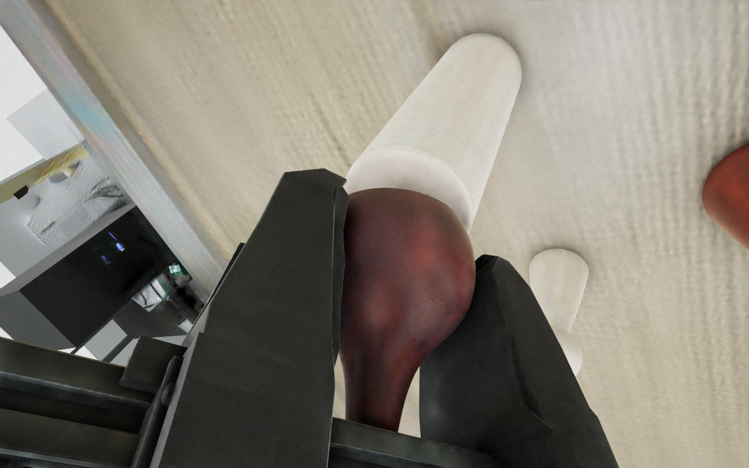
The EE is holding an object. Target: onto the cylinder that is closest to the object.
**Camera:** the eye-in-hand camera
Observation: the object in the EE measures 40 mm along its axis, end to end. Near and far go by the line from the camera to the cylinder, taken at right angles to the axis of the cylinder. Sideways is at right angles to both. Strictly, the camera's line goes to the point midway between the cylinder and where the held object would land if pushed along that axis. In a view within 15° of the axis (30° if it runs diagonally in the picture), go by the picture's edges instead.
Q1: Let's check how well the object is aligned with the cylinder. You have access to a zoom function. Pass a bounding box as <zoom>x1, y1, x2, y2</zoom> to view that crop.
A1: <zoom>200, 40, 620, 460</zoom>
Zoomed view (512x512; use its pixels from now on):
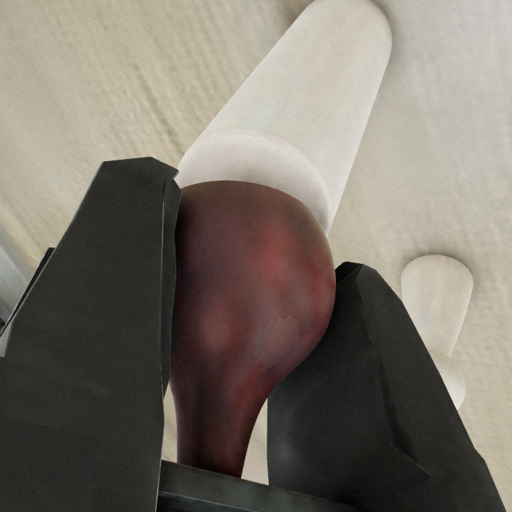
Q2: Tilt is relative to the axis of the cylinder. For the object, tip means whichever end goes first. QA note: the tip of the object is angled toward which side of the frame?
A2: Left
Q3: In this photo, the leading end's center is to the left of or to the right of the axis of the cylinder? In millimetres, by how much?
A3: 0 mm
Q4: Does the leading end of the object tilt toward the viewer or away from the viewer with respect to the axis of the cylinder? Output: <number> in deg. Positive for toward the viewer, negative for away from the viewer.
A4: 14
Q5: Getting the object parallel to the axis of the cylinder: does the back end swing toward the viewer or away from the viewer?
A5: toward
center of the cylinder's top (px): (247, 209)
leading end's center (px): (236, 232)
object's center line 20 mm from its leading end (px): (223, 345)
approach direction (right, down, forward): [0.35, -0.58, 0.74]
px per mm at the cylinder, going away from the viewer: 4.5
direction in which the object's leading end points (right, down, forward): [0.12, -0.84, 0.53]
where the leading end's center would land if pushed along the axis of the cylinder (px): (249, 208)
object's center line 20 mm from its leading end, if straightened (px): (190, 314)
